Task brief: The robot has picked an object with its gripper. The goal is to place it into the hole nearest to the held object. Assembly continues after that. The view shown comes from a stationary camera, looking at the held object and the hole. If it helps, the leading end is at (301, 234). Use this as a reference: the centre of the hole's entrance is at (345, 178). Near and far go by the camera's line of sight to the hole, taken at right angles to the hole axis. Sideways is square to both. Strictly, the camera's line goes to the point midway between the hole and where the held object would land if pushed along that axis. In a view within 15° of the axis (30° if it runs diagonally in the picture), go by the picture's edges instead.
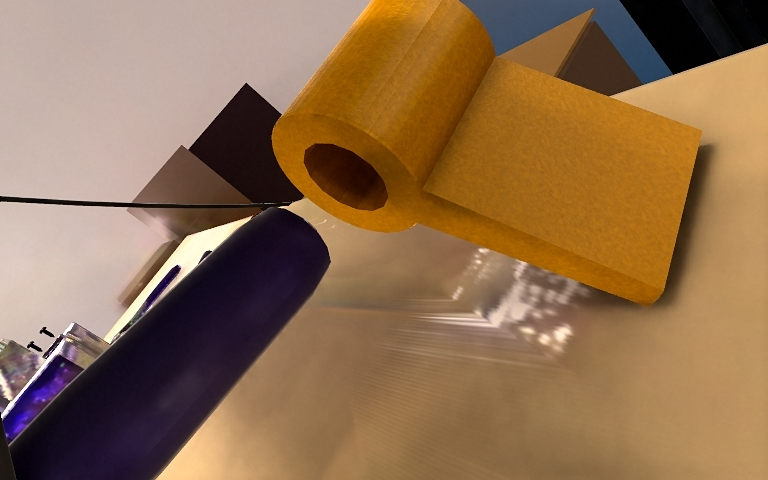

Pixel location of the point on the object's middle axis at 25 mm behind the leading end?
(229, 311)
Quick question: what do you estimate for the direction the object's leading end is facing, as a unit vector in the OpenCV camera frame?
[0.51, -0.64, 0.57]
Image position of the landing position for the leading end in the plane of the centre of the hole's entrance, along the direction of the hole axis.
(343, 170)
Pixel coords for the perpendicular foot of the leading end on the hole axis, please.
(304, 242)
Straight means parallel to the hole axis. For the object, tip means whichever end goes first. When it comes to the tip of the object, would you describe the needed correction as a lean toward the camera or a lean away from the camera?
Toward
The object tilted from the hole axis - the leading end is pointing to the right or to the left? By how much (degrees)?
8 degrees right
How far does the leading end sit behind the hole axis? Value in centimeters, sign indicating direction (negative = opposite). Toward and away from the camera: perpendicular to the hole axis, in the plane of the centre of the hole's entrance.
-0.31
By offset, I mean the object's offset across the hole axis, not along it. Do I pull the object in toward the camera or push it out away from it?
Push it out away from the camera, 3.1 mm.
